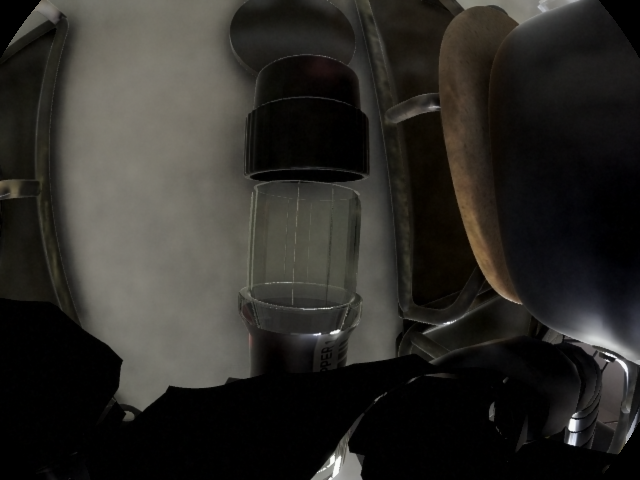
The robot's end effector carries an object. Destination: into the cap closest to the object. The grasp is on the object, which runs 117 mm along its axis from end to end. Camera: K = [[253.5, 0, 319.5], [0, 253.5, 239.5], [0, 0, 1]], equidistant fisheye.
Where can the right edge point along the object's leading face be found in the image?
(359, 195)
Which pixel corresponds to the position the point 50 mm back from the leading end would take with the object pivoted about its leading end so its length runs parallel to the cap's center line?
(307, 327)
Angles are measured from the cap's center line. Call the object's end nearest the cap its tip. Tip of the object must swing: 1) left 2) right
1
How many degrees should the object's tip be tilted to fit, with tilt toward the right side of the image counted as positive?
-3.6°
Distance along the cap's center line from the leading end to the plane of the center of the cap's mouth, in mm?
5.0 mm
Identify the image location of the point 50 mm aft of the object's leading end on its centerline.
(299, 333)
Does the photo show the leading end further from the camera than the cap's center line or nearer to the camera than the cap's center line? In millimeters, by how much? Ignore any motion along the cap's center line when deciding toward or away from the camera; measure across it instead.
Can't tell exactly from this view: somewhere between 10.0 mm nearer and 3.0 mm further. I'd look again from closer, or from another side.
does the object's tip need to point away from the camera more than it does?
no
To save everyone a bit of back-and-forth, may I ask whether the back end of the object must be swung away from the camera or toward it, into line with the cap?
Away
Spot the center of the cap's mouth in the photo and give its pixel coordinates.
(306, 177)
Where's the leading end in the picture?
(306, 191)
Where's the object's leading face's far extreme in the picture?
(306, 199)
